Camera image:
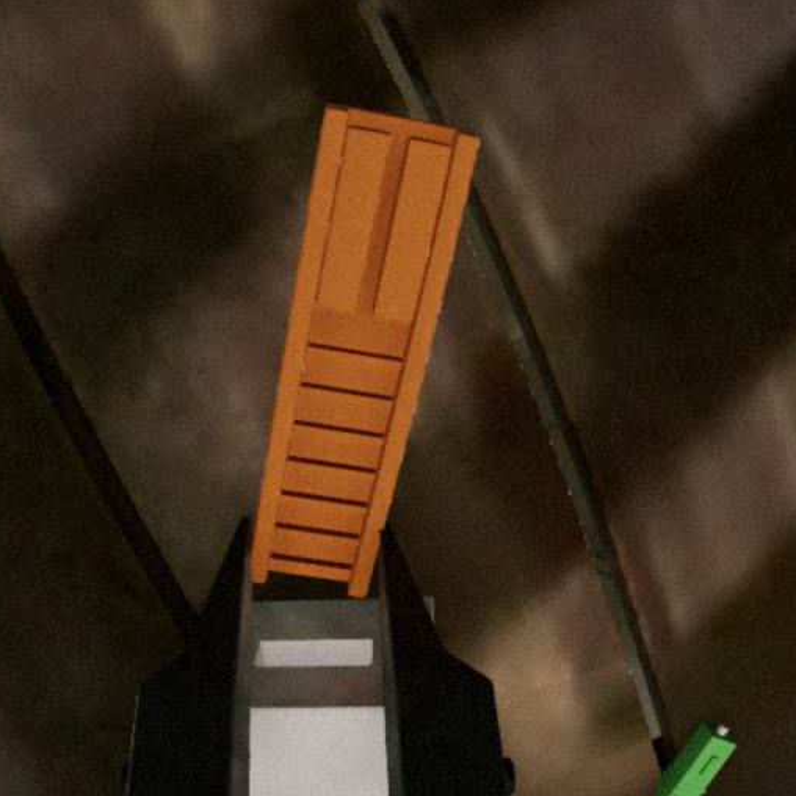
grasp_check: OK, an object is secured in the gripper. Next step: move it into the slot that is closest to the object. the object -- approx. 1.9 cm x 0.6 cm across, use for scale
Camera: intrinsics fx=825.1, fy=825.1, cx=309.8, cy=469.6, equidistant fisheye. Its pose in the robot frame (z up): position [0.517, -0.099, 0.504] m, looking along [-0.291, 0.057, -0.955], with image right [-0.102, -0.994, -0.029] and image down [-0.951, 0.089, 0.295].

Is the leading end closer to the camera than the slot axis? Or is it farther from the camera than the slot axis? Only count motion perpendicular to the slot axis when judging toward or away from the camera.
Farther
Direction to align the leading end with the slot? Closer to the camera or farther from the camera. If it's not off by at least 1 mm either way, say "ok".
Closer
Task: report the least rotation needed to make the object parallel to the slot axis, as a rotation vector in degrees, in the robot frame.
[-3, 3, 15]
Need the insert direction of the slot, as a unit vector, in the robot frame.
[-0.98, 0.00, -0.20]
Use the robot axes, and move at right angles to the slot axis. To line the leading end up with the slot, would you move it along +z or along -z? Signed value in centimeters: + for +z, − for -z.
+0.20
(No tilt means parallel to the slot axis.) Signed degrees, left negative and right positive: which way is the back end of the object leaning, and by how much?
+15.1°
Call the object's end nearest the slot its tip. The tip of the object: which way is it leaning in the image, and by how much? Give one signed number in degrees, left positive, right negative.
15.1°
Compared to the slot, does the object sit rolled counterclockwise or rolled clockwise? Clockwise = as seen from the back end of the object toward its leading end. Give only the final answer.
Counterclockwise
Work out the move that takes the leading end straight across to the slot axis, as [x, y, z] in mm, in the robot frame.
[-0.4, 0.3, 2.0]
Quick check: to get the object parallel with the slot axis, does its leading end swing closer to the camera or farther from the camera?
Closer
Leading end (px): (306, 579)
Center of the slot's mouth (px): (314, 652)
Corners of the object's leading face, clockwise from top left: (249, 559), (364, 576), (365, 599), (246, 582)
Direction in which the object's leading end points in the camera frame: [-0.16, 0.84, 0.52]
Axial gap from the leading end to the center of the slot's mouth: 1.39 cm
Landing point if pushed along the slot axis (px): (315, 644)
